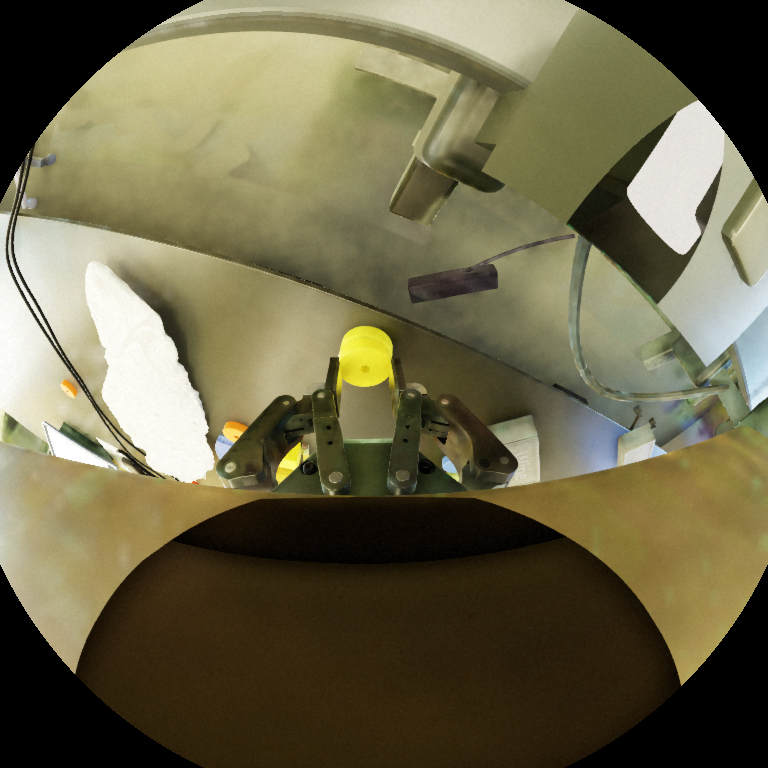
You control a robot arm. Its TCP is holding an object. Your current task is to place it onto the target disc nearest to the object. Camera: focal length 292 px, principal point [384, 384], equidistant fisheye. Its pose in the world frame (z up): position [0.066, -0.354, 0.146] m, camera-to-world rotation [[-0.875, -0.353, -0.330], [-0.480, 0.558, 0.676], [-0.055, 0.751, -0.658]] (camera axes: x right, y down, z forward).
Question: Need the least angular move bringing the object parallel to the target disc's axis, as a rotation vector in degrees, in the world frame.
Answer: [-4, 6, 0]
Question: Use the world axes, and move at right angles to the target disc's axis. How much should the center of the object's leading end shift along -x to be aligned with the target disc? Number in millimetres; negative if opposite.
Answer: 0.5
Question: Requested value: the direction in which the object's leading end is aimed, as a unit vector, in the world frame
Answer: [0.10, 0.07, -0.99]
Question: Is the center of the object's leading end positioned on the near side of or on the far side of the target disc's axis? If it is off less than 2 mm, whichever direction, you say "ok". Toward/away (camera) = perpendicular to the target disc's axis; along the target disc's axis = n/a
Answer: ok
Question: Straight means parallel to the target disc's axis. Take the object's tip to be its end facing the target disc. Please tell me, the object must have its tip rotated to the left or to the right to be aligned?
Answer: To the right.
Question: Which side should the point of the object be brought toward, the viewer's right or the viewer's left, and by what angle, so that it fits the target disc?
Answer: The viewer's right, 7°
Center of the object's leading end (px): [364, 357]
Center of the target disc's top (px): [365, 355]
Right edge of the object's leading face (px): [390, 359]
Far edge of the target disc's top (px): [363, 373]
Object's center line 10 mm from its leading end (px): [365, 368]
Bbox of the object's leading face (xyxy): [338, 337, 391, 376]
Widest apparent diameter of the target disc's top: 52 px
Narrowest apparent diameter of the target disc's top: 38 px
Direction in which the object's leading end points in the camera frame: [-0.07, -0.74, 0.67]
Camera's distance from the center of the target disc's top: 20.1 cm
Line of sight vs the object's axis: 43 deg
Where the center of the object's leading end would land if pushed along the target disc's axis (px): [365, 355]
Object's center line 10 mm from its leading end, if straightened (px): [363, 368]
